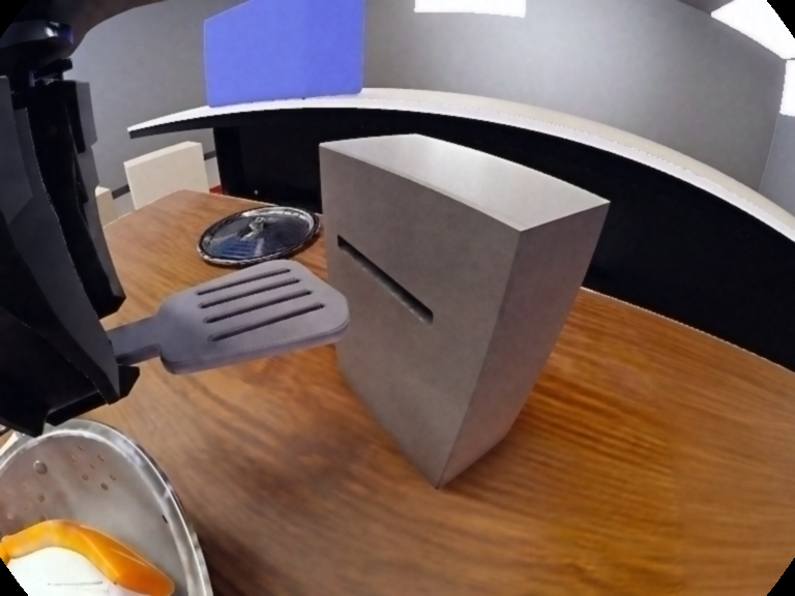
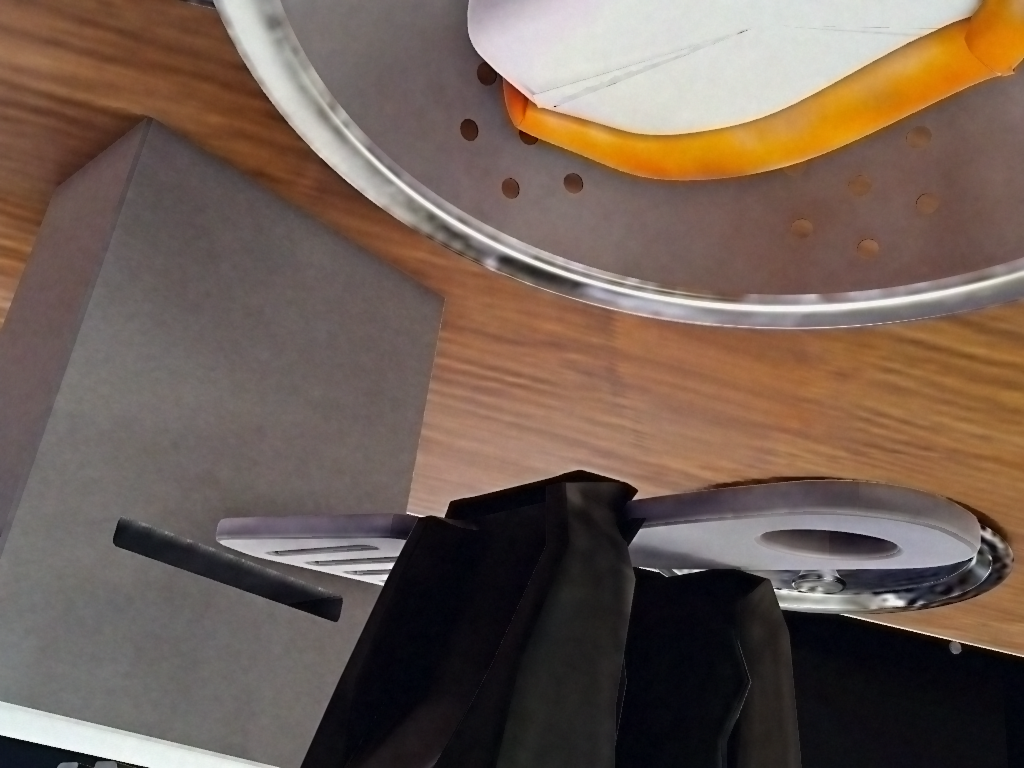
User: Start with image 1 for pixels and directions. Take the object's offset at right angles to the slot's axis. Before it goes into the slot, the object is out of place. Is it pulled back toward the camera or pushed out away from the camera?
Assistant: Pushed out
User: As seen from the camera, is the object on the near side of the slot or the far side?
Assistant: far
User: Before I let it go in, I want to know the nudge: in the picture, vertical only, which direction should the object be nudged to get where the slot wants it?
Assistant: Down
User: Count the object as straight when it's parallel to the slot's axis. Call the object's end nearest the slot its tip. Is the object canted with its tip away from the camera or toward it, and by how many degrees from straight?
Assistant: Tip away from the camera, 4°
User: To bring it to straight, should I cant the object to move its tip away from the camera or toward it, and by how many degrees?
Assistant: Tip toward the camera, 4°
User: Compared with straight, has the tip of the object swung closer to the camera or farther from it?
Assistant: farther
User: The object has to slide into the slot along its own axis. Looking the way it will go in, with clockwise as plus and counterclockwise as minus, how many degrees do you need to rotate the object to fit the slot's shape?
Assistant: +6°
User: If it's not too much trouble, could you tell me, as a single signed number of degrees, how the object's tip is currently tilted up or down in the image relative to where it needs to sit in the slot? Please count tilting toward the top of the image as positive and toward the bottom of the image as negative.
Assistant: -4°
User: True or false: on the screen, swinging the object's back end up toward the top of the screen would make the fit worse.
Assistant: True
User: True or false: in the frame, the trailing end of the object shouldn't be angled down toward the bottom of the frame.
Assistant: False
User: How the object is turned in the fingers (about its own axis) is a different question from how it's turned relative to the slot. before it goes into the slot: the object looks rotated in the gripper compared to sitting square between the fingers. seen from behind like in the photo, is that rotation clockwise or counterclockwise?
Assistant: counterclockwise
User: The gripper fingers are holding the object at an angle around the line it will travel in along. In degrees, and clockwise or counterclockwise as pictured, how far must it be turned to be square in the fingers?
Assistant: 10 degrees, clockwise
